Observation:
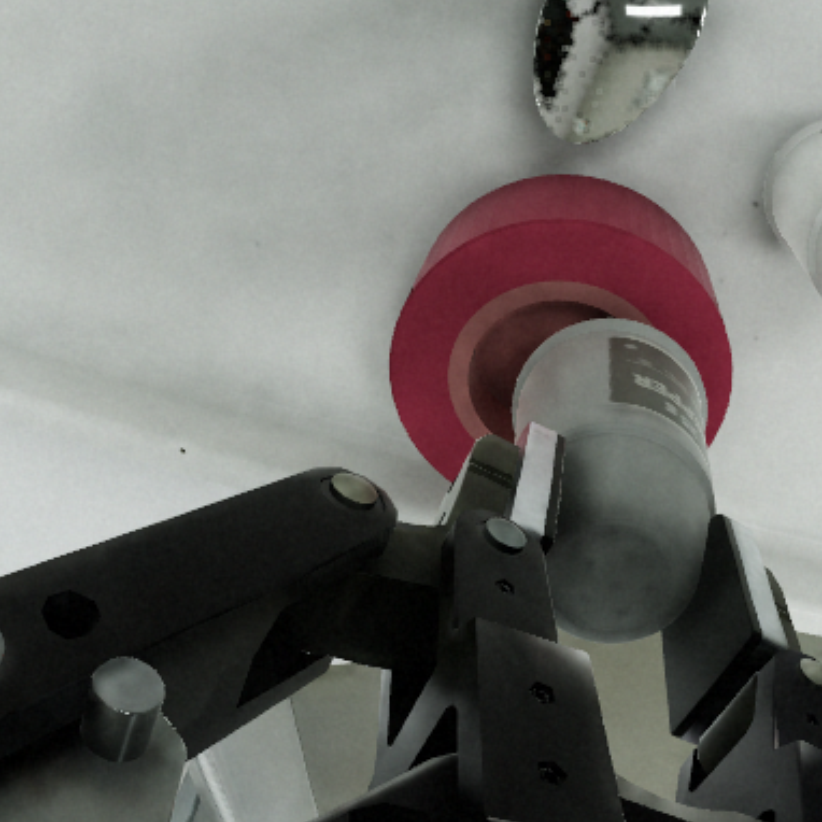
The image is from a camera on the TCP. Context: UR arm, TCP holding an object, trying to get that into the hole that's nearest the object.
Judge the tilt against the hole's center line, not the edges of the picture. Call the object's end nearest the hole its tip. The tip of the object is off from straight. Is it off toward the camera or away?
away
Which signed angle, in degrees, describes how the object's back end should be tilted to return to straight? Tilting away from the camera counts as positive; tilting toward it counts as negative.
+10°
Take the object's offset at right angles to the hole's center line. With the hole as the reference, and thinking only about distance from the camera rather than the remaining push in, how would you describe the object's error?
Closer to the camera than the target
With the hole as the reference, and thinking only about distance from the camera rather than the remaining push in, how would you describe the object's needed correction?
Further from the camera
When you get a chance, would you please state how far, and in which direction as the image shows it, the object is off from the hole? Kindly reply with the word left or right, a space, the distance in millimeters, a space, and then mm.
right 12.2 mm
